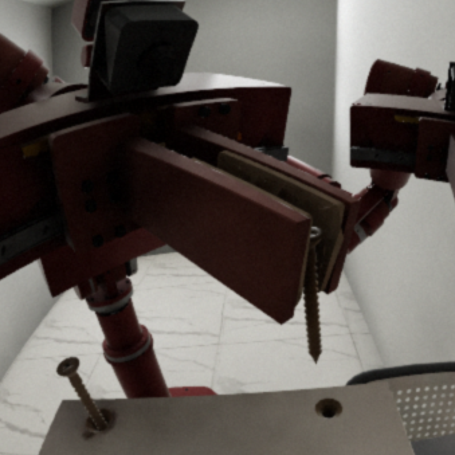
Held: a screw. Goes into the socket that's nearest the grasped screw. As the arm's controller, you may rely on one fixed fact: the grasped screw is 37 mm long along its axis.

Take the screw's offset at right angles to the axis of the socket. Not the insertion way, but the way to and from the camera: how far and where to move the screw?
4 mm closer to the camera

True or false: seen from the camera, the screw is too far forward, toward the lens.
False

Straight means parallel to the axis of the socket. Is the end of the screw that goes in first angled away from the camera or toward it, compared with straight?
away

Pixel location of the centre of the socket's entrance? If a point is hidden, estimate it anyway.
(328, 408)

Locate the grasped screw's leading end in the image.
(316, 364)

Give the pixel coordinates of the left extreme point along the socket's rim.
(316, 408)

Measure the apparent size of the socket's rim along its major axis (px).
23

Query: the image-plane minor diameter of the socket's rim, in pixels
17

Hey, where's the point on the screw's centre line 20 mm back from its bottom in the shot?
(311, 301)

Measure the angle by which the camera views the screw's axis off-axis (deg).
45

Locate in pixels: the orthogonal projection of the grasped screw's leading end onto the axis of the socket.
(330, 374)

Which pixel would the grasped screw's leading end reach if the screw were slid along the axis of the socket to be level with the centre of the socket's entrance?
(315, 398)
